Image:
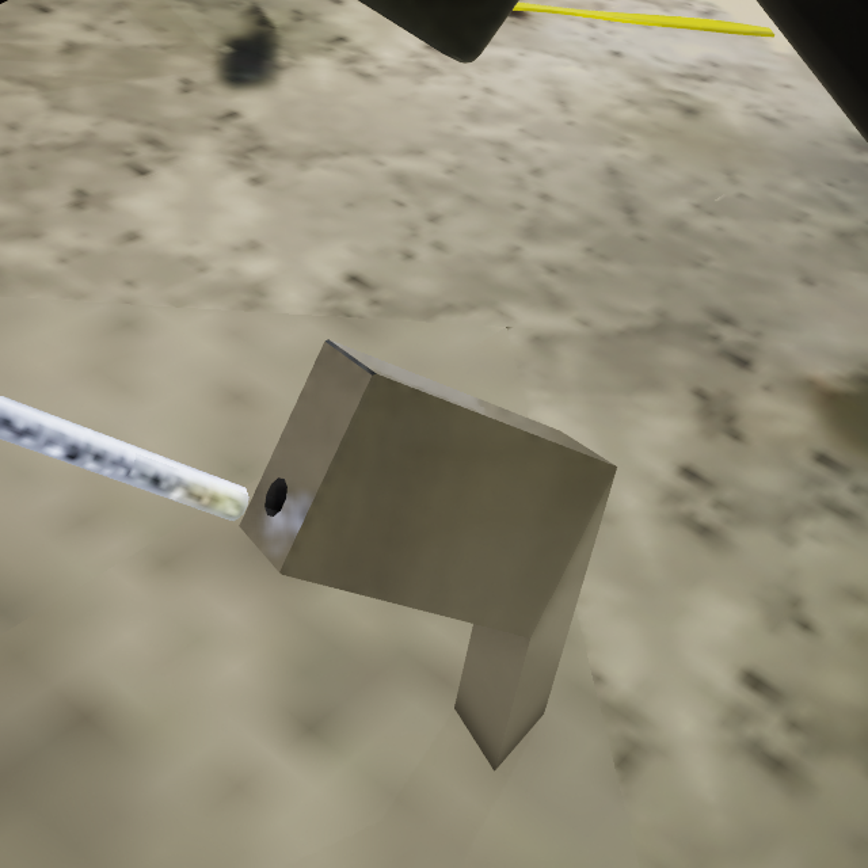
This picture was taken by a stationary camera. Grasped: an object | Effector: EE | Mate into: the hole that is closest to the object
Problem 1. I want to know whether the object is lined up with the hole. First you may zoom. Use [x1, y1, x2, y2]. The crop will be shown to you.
[50, 330, 310, 590]
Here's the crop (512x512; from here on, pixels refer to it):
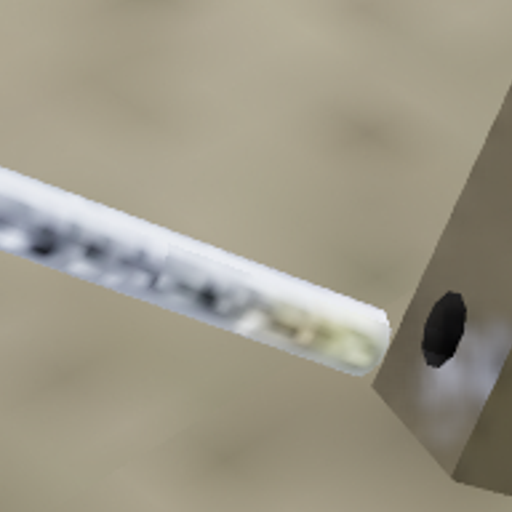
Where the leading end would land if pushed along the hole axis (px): (418, 357)
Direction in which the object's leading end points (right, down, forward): [0.73, 0.33, 0.60]
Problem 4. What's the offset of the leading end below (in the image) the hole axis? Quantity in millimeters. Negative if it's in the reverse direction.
3.0
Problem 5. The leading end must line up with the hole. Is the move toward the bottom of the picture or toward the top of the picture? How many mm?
Up, 3.0 mm
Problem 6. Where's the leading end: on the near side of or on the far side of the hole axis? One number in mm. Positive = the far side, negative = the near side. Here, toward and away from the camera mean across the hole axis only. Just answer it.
2.8
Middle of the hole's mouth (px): (443, 329)
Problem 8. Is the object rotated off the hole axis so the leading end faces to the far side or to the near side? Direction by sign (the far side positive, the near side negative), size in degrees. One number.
2
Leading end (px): (372, 344)
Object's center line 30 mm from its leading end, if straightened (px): (56, 253)
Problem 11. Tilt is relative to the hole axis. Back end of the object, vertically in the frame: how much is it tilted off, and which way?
3°, up
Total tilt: 4°
